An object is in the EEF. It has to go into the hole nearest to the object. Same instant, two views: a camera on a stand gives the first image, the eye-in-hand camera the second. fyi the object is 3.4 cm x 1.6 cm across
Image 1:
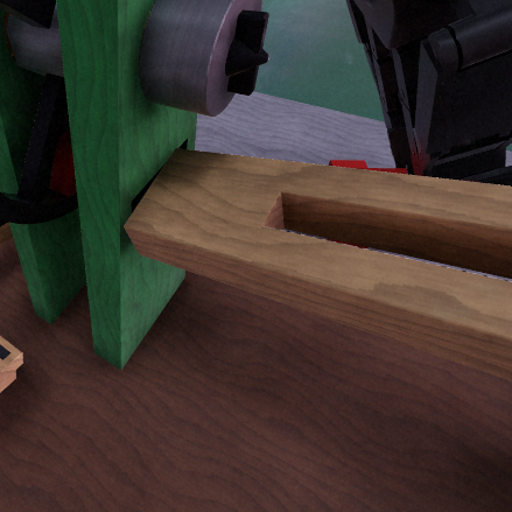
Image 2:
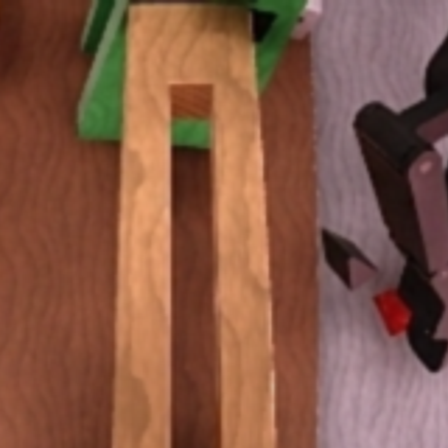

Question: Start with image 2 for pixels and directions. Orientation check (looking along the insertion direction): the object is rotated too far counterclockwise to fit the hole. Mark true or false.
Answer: True
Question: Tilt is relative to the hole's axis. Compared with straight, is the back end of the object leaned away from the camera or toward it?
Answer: Toward the camera
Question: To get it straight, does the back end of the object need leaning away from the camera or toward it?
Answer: Away from the camera
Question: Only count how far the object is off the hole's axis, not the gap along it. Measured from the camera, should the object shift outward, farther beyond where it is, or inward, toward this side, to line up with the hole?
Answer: Outward
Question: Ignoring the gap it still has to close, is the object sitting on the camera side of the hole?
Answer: Yes
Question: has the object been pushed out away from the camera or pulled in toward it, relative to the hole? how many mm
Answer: pulled in toward the camera, 2 mm
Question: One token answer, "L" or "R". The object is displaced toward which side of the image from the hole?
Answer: L
